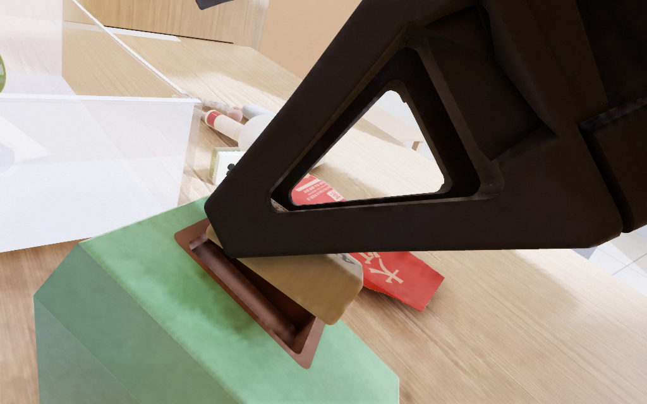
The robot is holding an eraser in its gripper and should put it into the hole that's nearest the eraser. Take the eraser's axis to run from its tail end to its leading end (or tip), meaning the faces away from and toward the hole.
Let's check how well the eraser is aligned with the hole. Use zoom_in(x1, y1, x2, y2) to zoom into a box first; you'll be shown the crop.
zoom_in(140, 154, 390, 404)
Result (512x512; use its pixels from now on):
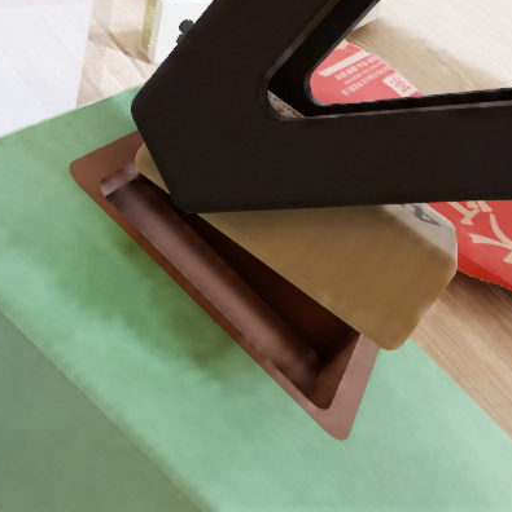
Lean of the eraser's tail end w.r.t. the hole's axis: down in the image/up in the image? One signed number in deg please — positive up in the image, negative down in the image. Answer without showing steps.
+10.0
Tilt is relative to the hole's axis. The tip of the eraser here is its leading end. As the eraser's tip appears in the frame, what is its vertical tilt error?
Tip tilted down
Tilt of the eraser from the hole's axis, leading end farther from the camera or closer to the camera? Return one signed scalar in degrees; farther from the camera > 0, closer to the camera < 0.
-8.2
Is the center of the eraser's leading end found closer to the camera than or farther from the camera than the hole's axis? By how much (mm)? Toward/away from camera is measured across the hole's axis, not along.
closer, 2.7 mm
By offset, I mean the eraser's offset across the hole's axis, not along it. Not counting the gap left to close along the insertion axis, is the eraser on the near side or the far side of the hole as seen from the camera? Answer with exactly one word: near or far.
near
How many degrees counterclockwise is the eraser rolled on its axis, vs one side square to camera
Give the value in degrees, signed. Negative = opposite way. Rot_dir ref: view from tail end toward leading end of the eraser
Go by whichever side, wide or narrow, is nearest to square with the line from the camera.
-2.4
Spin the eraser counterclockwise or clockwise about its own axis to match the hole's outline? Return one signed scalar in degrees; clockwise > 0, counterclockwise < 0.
-1.4
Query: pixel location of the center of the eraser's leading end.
(278, 241)
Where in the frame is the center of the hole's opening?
(241, 263)
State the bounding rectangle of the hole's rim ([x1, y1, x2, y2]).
[92, 138, 363, 416]
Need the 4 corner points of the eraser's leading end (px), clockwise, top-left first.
(123, 165), (186, 145), (404, 304), (393, 362)
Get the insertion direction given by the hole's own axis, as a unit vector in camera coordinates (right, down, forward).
[-0.69, 0.69, 0.23]
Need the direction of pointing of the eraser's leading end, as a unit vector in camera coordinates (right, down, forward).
[-0.58, 0.81, 0.08]
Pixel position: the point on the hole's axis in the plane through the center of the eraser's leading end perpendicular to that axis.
(277, 228)
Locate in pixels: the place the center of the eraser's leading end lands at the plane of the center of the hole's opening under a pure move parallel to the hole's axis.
(241, 277)
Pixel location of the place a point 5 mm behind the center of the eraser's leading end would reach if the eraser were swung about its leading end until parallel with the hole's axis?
(303, 216)
